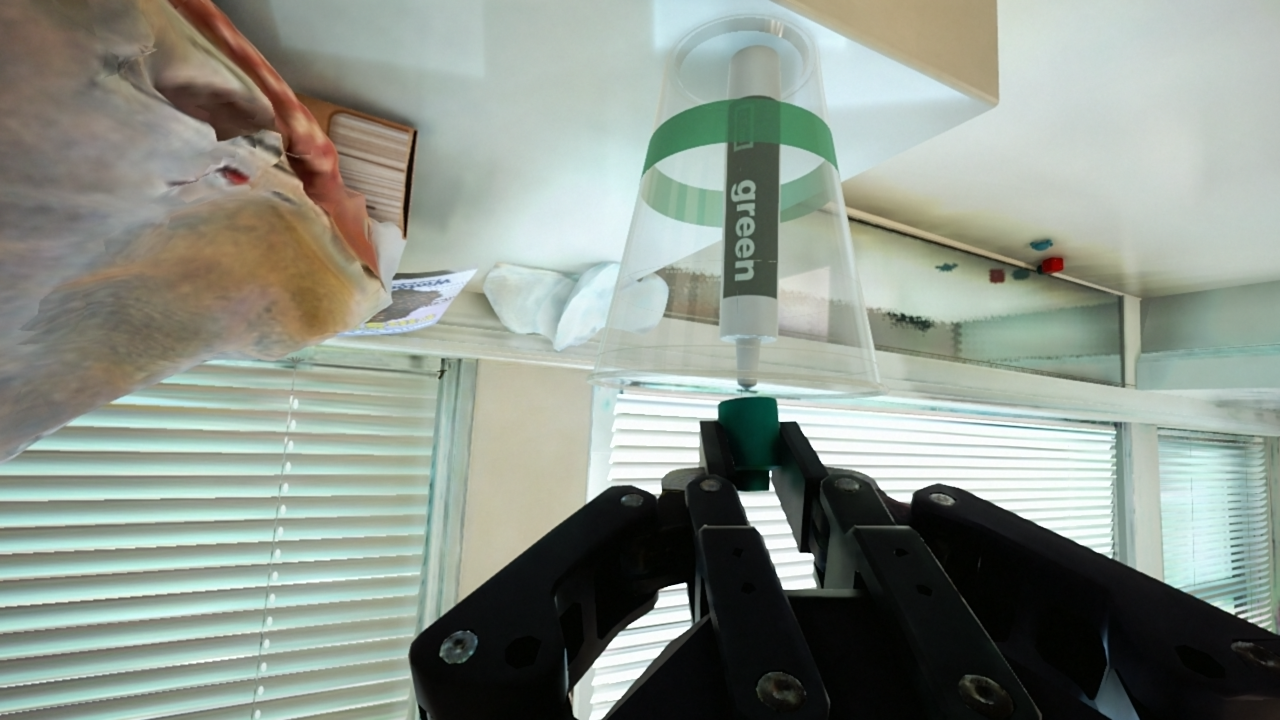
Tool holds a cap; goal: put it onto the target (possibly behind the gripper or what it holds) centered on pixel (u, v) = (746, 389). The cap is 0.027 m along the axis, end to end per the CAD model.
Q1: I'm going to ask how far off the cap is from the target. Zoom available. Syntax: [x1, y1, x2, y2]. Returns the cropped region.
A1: [660, 380, 790, 510]
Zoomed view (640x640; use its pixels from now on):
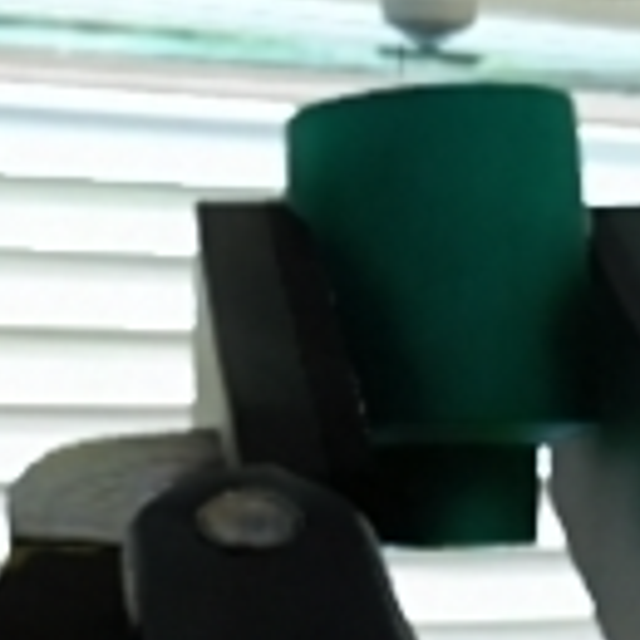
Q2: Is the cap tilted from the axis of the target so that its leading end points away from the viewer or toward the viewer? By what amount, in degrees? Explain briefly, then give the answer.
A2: If it were straight, the cap would be seen about 87° from end-on
It's seen about 79° from end-on
Its rear end leans 87 - 79 = 8° toward the viewer, so its leading end points away from the viewer
Final answer: Away, 8 degrees
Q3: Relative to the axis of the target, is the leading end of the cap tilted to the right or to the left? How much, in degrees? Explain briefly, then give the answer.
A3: Leading end at [427, 104]
20 mm back along its center line: [445, 426]
If it were straight, that would be at [418, 425]
The difference has a component of 26.8 px to the right
At about 16.56 px/mm, that's 26.8 / 16.56 = 1.6 mm
Its rear end leans asin(1.6 / 20) = 5° that way, so its leading end points to the left
Final answer: Left, 5 degrees
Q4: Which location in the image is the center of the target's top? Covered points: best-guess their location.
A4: [428, 45]
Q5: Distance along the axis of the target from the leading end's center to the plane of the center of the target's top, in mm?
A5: 3.6 mm
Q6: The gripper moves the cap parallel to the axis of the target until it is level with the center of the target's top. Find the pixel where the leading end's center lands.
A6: [428, 47]
